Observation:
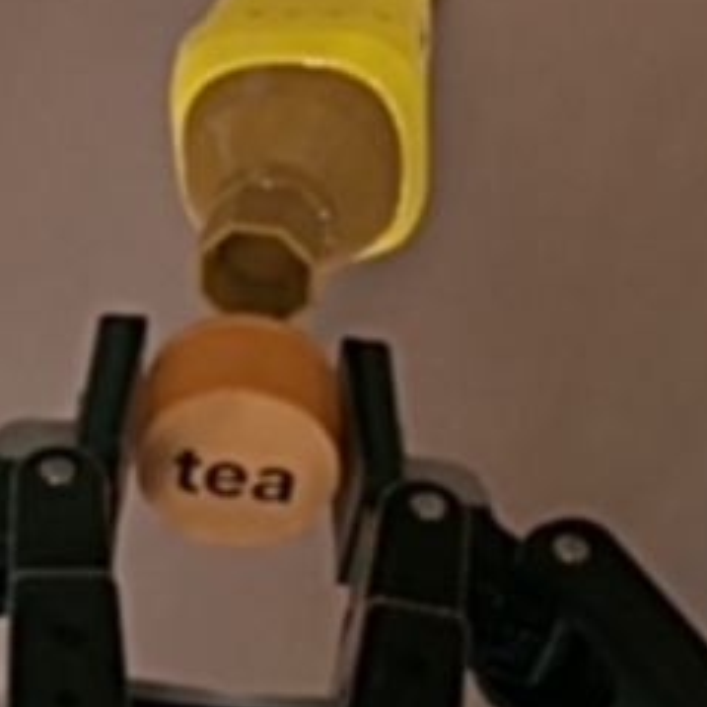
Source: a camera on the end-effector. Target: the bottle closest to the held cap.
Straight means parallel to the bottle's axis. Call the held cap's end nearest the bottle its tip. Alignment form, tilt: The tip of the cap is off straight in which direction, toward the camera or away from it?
The tip is off straight by 5° away from the camera.
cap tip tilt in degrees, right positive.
-9
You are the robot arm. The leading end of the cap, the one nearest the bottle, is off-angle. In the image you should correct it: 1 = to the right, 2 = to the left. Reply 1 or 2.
1
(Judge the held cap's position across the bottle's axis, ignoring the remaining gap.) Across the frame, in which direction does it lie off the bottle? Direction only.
right
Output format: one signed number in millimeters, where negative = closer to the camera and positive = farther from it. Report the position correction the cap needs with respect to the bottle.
3
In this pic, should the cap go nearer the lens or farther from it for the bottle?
Farther
